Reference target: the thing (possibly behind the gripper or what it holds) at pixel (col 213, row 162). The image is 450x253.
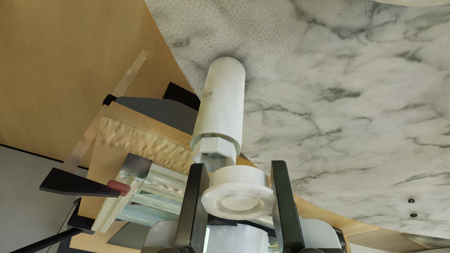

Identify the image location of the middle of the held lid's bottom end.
[238, 181]
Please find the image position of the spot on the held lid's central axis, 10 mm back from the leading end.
[239, 200]
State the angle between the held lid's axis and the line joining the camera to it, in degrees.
60.7 deg
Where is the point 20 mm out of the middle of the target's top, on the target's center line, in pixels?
[208, 200]
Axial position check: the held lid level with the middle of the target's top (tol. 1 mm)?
No
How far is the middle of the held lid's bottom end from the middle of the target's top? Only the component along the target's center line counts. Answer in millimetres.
9.3 mm
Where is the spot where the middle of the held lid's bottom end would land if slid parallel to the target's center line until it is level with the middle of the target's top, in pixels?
[239, 164]
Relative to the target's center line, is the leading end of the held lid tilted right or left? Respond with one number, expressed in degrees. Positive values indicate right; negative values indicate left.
-3.2
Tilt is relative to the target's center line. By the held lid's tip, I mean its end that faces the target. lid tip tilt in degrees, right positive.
-3.2
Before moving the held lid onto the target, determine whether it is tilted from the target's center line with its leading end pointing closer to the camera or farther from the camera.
Farther
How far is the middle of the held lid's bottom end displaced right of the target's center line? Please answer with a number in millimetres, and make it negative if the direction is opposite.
+13.6
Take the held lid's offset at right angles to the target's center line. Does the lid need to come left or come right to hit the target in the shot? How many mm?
Left, 13.6 mm
